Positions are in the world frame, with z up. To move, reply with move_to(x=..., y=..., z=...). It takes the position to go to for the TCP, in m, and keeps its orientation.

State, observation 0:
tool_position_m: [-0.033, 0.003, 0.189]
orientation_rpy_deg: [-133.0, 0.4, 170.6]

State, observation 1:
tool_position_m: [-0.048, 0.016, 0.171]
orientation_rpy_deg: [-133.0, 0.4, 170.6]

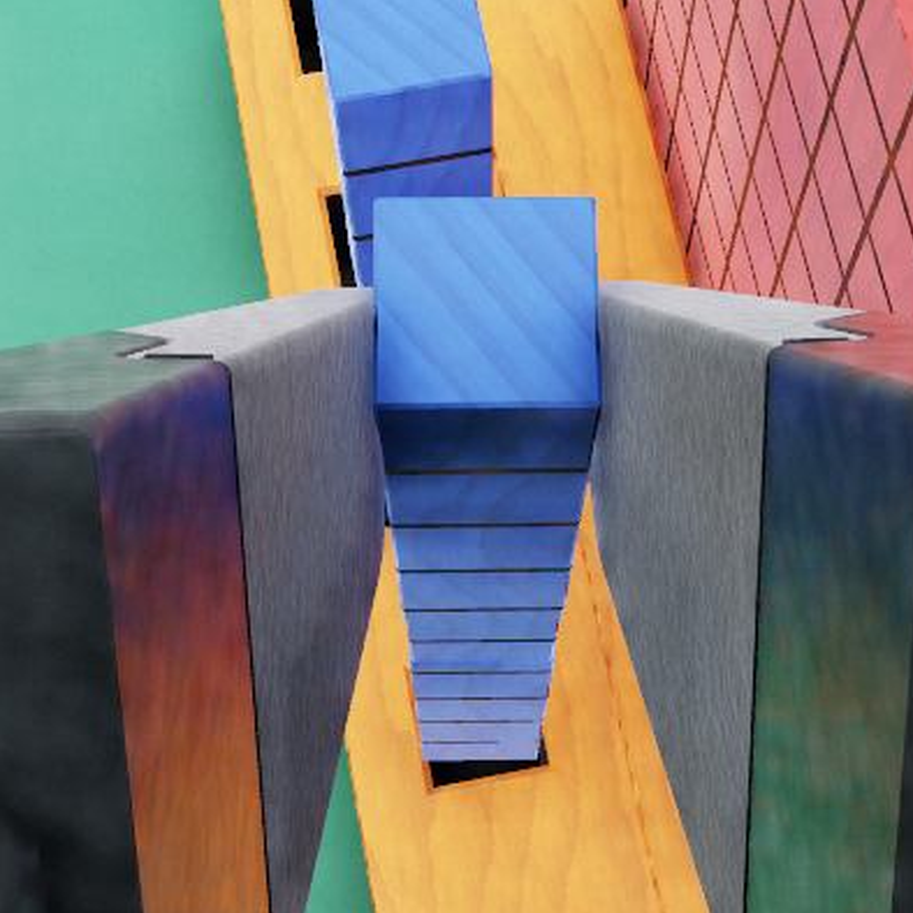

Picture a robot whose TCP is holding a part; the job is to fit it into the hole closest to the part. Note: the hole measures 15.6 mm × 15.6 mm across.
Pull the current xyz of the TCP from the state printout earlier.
[-0.048, 0.016, 0.171]

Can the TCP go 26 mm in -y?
move_to(x=-0.048, y=-0.010, z=0.171)
